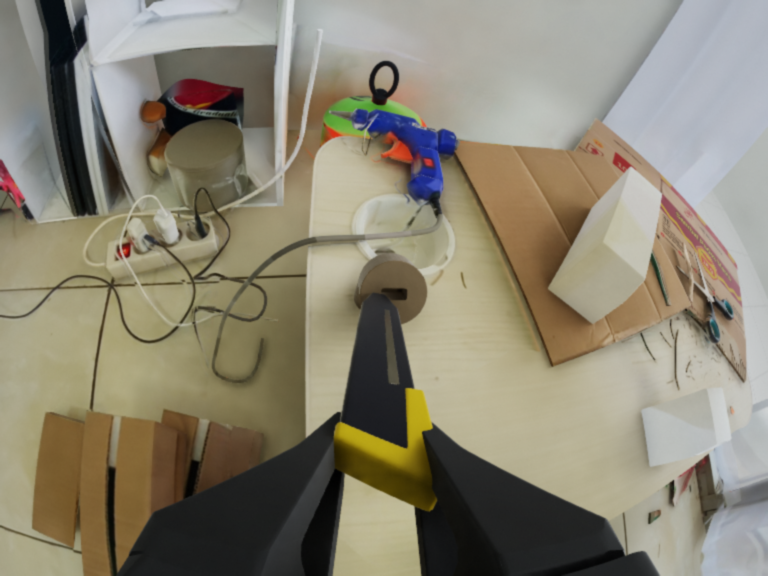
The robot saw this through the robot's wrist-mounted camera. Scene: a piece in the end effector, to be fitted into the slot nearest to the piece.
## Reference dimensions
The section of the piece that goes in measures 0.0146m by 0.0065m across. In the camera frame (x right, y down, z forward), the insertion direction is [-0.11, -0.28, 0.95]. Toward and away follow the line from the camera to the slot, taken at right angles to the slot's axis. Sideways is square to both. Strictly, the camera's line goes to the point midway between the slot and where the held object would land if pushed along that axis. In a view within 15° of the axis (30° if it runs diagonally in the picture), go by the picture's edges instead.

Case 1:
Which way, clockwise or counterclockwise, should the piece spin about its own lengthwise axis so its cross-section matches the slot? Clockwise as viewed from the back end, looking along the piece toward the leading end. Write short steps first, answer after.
Across its leading end, its midline runs from x=371, y=294 to x=386, y=297
Matched to the slot, that would run from x=371, y=295 to x=386, y=295
So it's rolled about 10° clockwise
So: counterclockwise

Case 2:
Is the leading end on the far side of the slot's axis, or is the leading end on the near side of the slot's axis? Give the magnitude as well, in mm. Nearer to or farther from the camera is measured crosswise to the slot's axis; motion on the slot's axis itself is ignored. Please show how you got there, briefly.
Leading end at x=378, y=295, slot at x=394, y=294
Gap along the axis ≈ 2.1 mm
Pushed straight in, it lands at x=378, y=294
Its miss has a component of 5.7 px to the near side
Scale that way ≈ 1.64 px/mm
Offset = 5.7 / 1.64 = 3.5 mm
So: 3.5 mm to the near side

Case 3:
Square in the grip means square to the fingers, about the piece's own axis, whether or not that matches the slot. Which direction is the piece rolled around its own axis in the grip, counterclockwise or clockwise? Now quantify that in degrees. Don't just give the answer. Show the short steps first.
Across its leading end, its midline runs from x=371, y=294 to x=386, y=297
Square in the fingers, that would run from x=371, y=295 to x=386, y=295
So it's rolled about 11° clockwise
So: 11° clockwise

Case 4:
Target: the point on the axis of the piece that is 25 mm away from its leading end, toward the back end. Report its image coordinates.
x=378, y=311

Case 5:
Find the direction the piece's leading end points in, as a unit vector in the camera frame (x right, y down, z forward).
[-0.02, -0.30, 0.95]

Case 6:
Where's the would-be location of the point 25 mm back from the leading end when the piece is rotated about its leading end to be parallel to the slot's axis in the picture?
x=383, y=310
